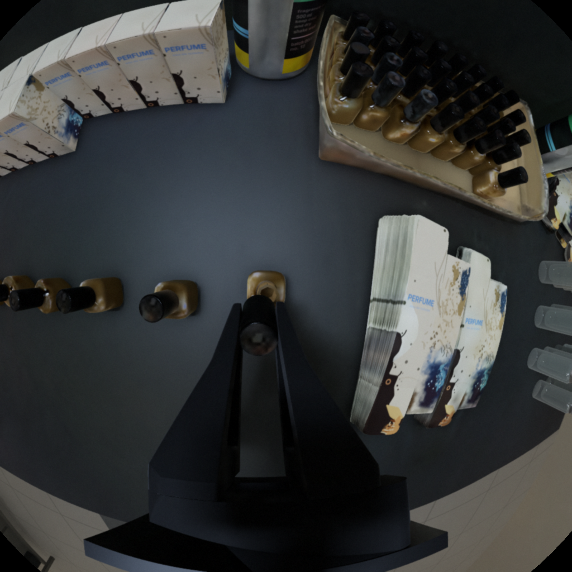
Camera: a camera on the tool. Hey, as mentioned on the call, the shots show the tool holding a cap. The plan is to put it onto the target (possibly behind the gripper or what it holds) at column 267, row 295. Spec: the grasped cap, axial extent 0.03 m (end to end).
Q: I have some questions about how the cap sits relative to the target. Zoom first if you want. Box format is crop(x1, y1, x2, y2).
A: crop(210, 260, 310, 360)
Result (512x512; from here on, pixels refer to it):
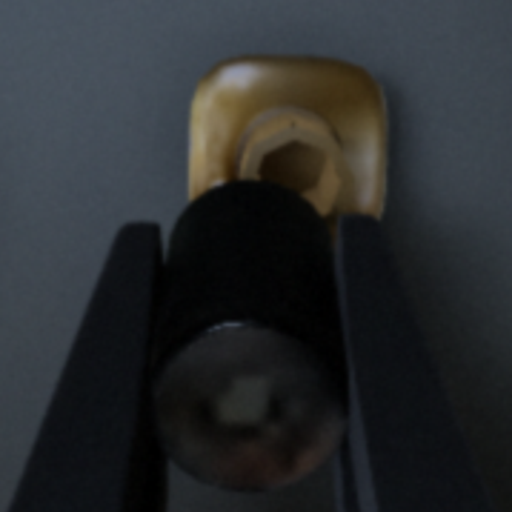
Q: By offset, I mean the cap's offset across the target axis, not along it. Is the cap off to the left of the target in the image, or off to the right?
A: It's off to the left.
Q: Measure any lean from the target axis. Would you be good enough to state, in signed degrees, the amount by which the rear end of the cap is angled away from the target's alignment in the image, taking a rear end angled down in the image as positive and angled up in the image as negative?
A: +14°
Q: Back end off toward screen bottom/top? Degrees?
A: Toward screen bottom, 14°
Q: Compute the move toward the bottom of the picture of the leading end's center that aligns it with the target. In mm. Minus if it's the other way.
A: -5.5
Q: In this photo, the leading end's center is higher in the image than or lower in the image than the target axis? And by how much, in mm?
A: 5.5 mm lower
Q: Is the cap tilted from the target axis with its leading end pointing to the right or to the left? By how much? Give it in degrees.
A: 0°
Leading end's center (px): (250, 253)
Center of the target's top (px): (295, 183)
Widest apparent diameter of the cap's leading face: 167 px
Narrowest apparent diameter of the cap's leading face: 152 px
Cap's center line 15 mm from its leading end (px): (250, 324)
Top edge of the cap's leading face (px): (249, 175)
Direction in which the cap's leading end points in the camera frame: [-0.09, -0.31, 0.95]
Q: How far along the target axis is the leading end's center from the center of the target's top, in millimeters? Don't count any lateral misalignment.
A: Hard to tell from nearly end-on: roughly 0 to 15 mm. A look from the side would settle it.
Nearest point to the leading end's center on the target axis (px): (299, 195)
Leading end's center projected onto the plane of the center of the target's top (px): (251, 237)
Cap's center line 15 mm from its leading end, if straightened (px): (250, 282)
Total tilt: 14°
